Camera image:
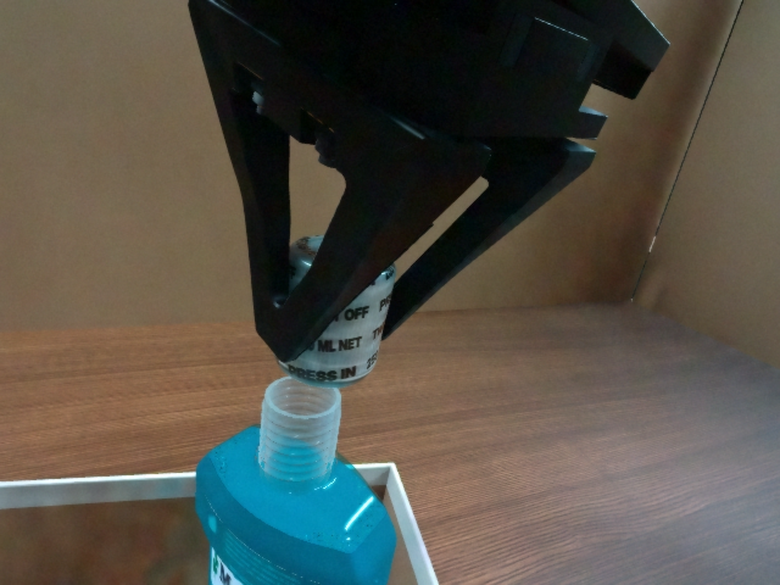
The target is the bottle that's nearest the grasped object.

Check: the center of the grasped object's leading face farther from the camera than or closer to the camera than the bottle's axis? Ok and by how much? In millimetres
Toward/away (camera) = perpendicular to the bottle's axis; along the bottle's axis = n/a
farther, 4.6 mm
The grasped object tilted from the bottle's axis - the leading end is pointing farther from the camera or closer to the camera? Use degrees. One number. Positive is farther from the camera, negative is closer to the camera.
3
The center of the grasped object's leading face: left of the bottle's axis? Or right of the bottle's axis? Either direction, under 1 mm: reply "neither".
right
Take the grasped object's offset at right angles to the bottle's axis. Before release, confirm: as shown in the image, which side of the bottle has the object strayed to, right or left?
Right
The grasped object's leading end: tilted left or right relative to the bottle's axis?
left
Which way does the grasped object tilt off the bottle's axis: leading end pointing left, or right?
left
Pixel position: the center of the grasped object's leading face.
x=322, y=359
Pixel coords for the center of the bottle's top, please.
x=303, y=395
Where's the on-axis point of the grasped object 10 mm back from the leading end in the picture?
x=328, y=332
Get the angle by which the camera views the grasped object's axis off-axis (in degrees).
57°
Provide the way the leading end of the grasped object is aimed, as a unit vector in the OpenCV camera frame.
[-0.23, 0.89, 0.39]
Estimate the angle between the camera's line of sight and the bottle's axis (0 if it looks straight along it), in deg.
56°
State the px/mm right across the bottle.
3.2
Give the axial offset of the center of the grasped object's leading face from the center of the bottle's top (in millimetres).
10.5 mm
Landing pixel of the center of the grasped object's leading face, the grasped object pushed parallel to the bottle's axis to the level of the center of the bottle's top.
x=319, y=388
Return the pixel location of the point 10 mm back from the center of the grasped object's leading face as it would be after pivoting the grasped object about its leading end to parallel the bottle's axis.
x=326, y=331
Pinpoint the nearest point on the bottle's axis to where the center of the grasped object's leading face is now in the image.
x=307, y=366
